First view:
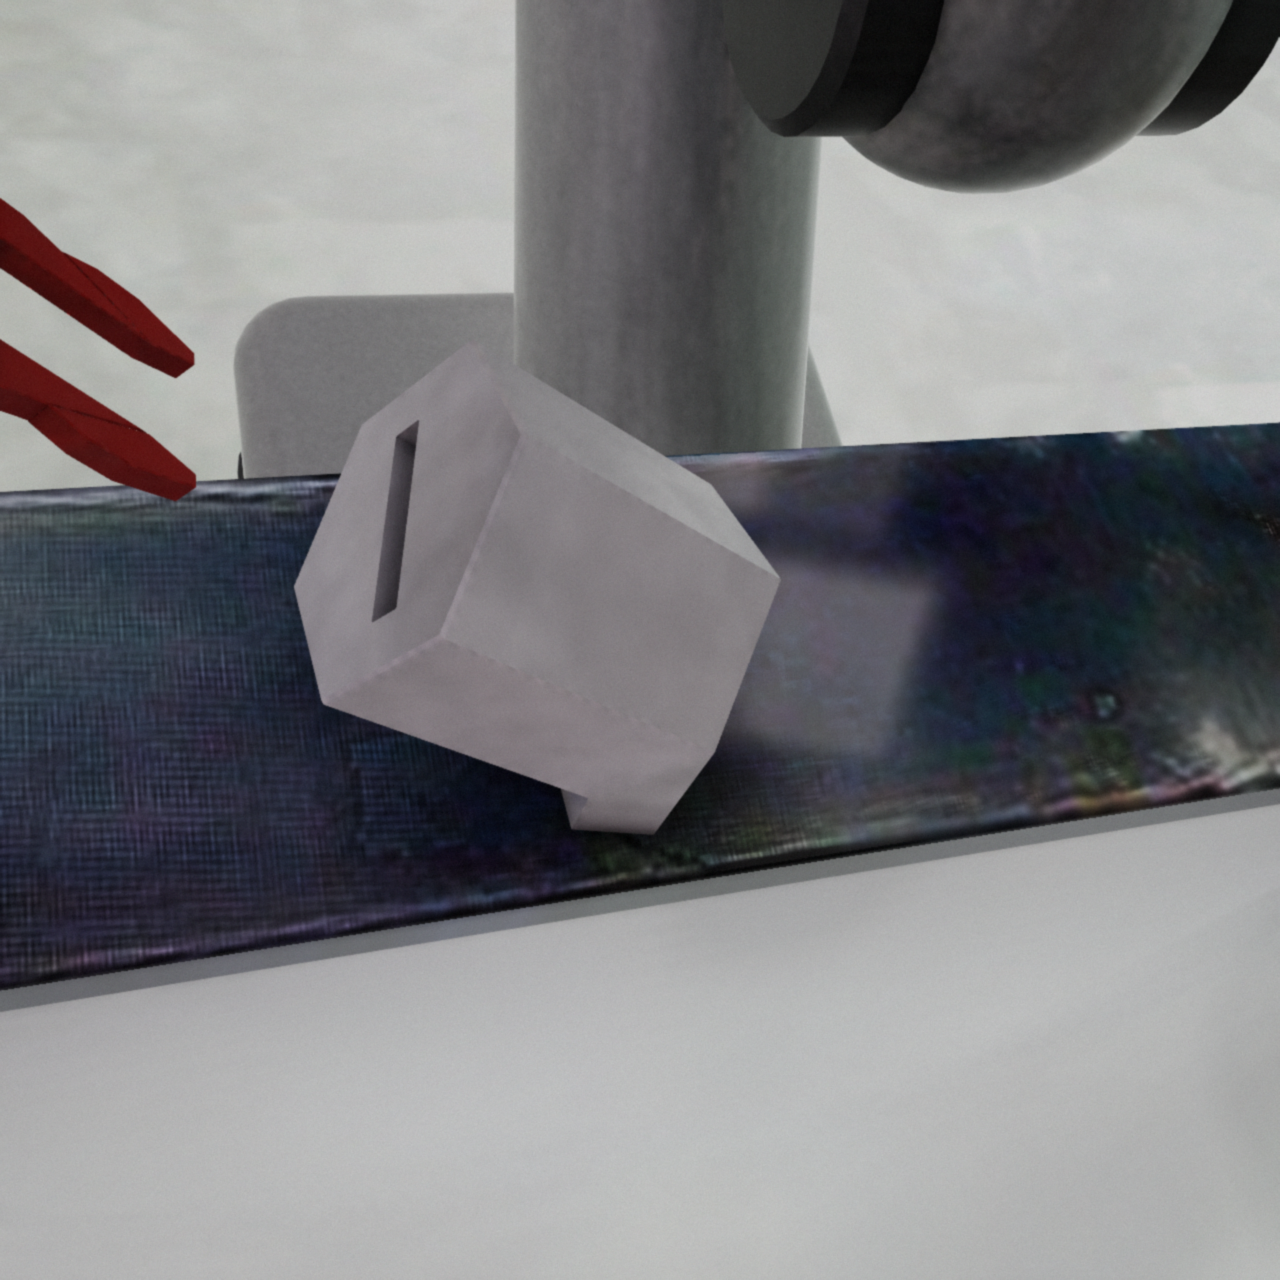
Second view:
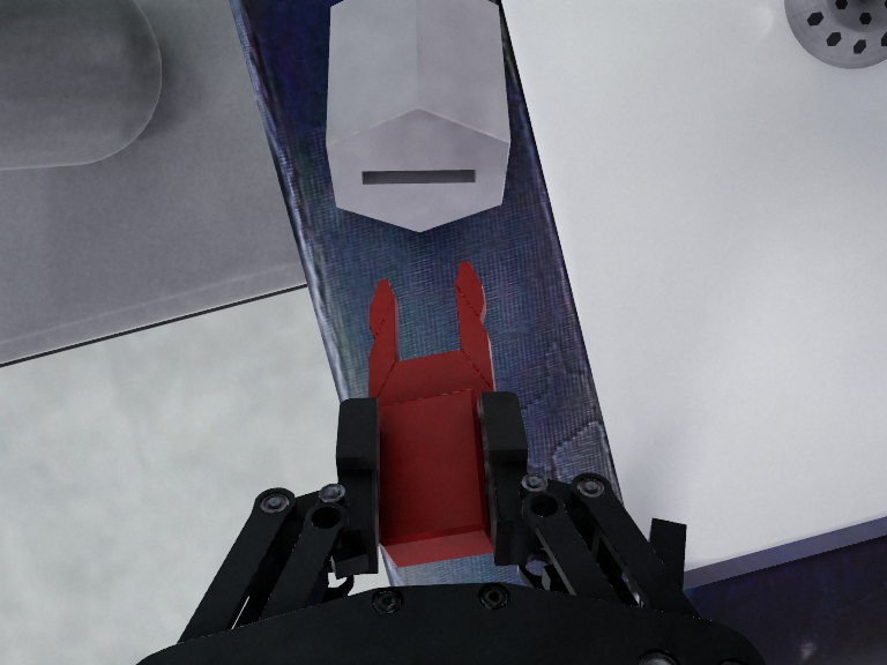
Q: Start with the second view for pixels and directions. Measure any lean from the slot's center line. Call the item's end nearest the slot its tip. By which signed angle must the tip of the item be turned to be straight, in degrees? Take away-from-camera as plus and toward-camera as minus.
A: -14°

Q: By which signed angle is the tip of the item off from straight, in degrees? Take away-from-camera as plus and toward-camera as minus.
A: +14°

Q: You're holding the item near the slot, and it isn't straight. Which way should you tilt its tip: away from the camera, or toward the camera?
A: toward

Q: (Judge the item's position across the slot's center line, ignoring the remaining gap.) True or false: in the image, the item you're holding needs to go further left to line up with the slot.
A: True

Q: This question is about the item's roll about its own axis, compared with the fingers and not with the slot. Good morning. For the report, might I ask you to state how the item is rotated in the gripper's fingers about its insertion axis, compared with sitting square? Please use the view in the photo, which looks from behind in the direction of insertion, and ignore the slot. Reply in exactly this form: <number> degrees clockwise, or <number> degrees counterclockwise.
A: 15 degrees counterclockwise

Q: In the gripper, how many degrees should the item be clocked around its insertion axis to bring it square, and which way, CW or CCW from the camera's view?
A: 15° CW

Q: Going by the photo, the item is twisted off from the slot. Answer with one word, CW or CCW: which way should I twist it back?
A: CW

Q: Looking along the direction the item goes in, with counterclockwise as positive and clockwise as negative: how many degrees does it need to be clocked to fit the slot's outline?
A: -15°
